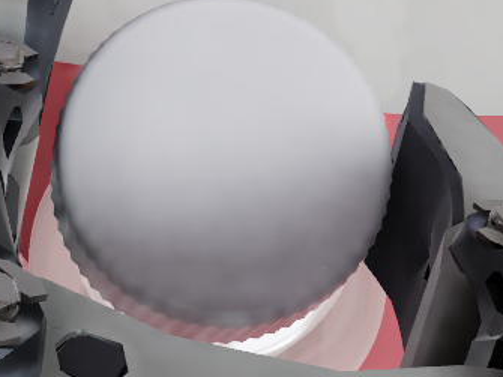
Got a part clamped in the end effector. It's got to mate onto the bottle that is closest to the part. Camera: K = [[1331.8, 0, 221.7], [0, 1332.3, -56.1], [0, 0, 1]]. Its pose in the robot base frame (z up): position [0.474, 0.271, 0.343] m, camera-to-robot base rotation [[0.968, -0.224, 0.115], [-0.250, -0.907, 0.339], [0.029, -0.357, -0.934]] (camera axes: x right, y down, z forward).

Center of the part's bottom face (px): [213, 175]
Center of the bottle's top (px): [215, 211]
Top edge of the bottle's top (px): [215, 75]
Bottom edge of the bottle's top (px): [215, 358]
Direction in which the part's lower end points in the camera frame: [-0.13, 0.39, 0.91]
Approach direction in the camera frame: [-0.03, 0.36, 0.93]
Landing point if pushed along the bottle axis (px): [209, 211]
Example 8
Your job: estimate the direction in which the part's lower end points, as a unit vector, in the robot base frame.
[-0.11, -0.01, -0.99]
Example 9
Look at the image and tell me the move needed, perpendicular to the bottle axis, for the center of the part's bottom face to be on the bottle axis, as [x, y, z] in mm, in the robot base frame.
[0.8, -0.3, 0.0]
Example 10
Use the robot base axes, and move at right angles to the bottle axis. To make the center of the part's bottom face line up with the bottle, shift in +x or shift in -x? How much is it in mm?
+x, 0.8 mm
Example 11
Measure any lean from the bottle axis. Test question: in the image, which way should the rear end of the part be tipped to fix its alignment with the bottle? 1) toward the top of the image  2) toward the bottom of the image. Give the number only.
2
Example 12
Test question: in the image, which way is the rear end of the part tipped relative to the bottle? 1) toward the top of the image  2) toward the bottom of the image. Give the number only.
1
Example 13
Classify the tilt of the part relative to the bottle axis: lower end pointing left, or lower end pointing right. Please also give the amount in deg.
Left, 6°
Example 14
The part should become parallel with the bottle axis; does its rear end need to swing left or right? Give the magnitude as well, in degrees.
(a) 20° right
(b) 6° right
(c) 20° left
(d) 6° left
d
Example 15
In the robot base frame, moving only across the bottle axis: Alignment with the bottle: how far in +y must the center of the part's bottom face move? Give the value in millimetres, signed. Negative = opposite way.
-0.3
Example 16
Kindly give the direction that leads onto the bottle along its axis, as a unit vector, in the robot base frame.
[0.00, 0.00, -1.00]
